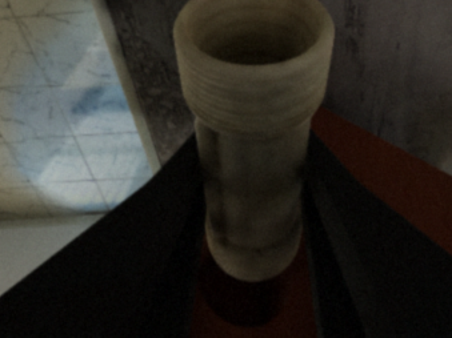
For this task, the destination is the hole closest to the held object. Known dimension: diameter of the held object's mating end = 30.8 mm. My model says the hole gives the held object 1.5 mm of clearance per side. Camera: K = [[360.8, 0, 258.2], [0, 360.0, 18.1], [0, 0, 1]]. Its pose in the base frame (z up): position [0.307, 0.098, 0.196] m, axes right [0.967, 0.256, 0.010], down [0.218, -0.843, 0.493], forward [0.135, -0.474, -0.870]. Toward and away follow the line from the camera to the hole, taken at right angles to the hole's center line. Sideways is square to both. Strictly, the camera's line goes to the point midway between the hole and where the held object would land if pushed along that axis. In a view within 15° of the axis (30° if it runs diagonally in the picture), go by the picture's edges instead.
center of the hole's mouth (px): (245, 265)
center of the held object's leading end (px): (253, 229)
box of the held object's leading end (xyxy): [207, 185, 300, 283]
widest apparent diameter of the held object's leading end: 99 px
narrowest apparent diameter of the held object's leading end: 92 px
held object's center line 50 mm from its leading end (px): (254, 136)
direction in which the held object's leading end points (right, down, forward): [-0.01, 0.81, 0.59]
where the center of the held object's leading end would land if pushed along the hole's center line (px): (244, 249)

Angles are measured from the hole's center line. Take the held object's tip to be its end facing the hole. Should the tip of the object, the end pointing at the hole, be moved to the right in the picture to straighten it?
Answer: No

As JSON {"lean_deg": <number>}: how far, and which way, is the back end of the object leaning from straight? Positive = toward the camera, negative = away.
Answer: {"lean_deg": 12}

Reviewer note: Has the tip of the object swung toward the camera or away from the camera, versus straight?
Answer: The tip has swung 12° away from the camera.

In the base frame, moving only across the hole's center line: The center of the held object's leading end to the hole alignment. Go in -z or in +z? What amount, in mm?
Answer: +z, 4.9 mm

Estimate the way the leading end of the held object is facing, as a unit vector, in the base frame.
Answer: [0.25, -0.96, -0.11]

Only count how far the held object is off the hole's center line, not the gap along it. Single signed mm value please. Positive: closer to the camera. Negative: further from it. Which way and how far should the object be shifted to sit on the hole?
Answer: 4.4

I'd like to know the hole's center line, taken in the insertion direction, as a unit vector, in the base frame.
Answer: [0.00, -1.00, 0.00]
